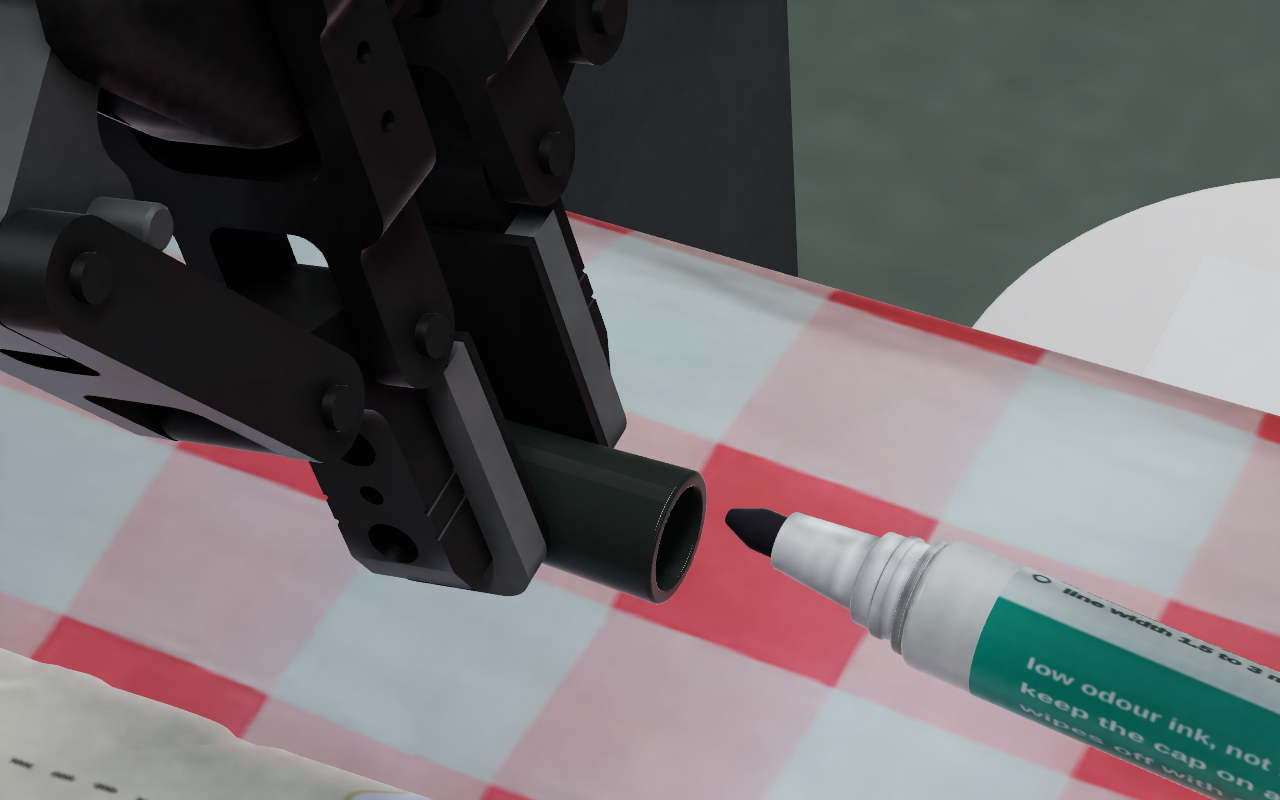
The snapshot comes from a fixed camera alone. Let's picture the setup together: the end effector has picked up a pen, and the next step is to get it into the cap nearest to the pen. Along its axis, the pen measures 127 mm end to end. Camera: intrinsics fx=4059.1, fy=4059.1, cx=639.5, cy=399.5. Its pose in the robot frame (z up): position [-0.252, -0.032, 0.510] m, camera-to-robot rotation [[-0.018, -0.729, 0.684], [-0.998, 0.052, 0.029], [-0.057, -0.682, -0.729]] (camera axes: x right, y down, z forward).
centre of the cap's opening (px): x=679, y=538
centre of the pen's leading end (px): x=727, y=515
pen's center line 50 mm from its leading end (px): x=1116, y=680
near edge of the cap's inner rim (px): x=662, y=533
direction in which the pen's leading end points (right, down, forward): [-0.87, -0.36, 0.34]
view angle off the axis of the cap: 72°
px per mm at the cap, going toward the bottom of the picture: 8.5
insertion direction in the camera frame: [-0.91, -0.28, 0.32]
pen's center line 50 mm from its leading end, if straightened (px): x=1132, y=642
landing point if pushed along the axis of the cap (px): x=684, y=502
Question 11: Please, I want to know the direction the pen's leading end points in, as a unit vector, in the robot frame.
[0.51, 0.86, 0.04]
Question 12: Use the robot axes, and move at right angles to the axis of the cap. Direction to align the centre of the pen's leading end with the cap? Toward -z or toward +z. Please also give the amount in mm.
-z, 4.3 mm
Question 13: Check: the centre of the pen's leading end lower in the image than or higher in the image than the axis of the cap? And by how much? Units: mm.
higher, 4.3 mm
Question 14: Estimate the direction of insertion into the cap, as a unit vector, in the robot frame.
[0.44, 0.90, 0.00]
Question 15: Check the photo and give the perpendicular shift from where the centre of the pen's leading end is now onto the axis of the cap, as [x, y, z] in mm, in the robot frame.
[-1.9, 0.9, -4.3]
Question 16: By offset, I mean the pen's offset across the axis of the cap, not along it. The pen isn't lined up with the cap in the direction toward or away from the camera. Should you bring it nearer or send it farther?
Farther
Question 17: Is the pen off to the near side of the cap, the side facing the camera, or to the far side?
near
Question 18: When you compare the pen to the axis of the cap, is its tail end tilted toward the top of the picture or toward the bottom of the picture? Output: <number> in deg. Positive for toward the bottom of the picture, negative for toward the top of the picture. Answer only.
5
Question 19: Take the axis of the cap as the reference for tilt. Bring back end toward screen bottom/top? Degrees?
Toward screen top, 5°
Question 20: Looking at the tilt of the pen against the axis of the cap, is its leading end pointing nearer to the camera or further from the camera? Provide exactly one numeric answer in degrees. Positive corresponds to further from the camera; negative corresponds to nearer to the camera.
1
